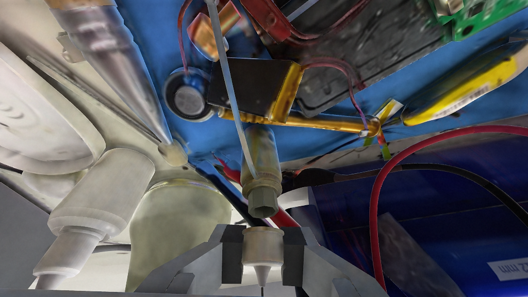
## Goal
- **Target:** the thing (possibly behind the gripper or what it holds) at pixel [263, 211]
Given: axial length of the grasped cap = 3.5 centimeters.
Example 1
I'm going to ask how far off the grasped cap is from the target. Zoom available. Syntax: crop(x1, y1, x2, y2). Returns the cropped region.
crop(210, 147, 360, 297)
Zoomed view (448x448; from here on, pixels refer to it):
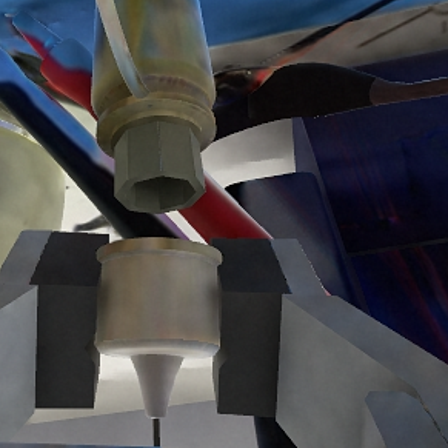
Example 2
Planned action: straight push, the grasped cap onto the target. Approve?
No. Tilt the grasped cap's tail end 5° right and 6° towards the camera, pivoting on its leading end. Shift the grasped cap 0.9 mm right and 9.8 mm towards the camera. Then guide it straight on.
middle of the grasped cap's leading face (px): (159, 256)
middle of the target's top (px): (160, 193)
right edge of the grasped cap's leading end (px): (221, 257)
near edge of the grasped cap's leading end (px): (156, 237)
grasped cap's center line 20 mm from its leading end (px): (155, 424)
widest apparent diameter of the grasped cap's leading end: 125 px
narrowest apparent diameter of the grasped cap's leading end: 34 px
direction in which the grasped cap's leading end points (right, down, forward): [0.02, -0.75, 0.66]
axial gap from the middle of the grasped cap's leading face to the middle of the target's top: 5.3 mm
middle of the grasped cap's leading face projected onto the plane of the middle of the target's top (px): (156, 222)
